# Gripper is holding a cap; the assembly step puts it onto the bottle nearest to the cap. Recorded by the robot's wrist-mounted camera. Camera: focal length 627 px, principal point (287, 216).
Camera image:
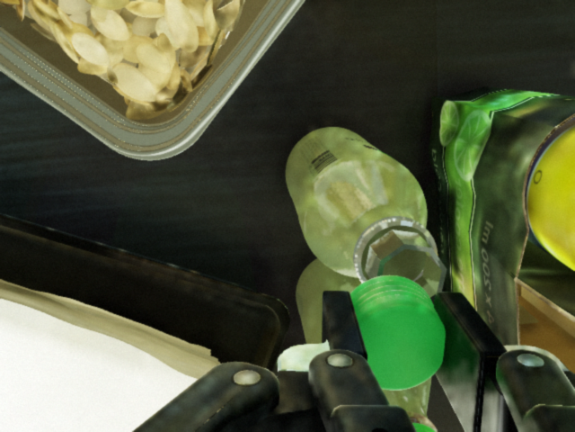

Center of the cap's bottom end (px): (385, 315)
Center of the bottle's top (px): (410, 278)
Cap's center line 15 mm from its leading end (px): (396, 342)
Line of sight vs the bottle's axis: 25°
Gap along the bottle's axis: 2.5 mm
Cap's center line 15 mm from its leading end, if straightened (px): (399, 339)
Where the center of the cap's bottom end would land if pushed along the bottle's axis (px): (383, 312)

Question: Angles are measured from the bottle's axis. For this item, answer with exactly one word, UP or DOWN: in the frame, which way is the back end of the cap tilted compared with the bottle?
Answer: DOWN

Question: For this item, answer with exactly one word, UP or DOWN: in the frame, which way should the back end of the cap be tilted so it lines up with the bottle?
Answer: UP

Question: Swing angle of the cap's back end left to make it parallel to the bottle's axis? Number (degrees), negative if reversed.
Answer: -3

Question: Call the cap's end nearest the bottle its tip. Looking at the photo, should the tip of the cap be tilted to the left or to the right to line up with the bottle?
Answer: To the left.

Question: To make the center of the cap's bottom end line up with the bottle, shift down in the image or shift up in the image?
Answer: Up

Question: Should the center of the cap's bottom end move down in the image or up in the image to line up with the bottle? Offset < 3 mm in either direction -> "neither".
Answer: Up
